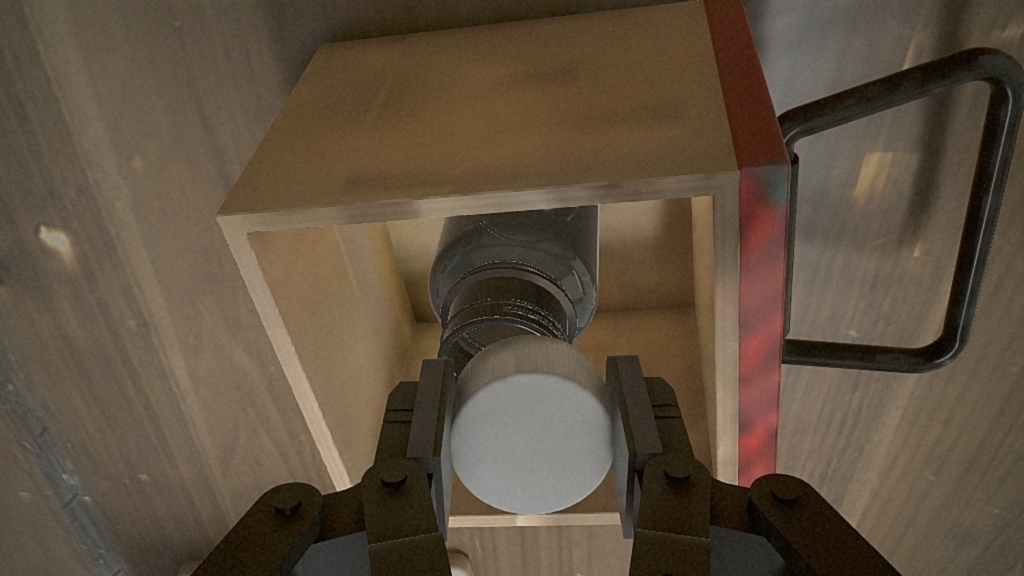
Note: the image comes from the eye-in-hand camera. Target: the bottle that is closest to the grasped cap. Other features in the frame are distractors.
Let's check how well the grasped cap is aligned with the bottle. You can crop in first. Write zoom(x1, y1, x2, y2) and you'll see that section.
zoom(360, 240, 670, 550)
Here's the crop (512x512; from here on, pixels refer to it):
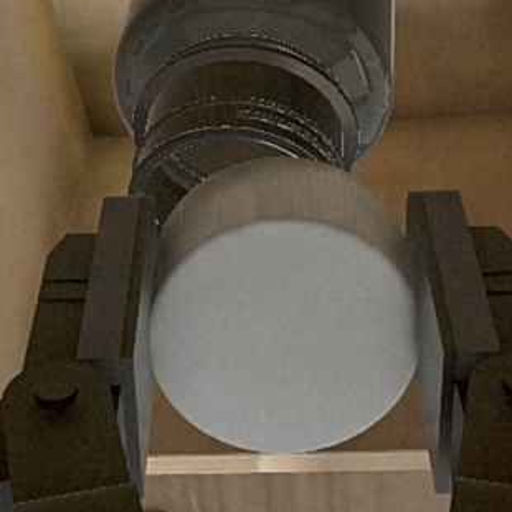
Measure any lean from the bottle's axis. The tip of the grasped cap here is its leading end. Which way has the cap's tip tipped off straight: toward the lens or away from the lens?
Away from the lens, by 18°.
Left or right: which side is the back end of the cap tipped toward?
Right
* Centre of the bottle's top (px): (233, 214)
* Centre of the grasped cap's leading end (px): (280, 271)
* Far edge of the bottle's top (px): (226, 288)
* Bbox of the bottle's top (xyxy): [125, 133, 342, 289]
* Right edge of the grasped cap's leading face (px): (407, 282)
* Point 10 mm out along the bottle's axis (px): (227, 263)
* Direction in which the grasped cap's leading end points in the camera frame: [-0.01, -0.37, 0.93]
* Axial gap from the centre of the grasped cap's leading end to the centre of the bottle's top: 11 mm
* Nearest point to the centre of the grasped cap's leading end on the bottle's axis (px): (226, 268)
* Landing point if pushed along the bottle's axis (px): (286, 217)
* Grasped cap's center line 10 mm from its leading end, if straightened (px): (275, 324)
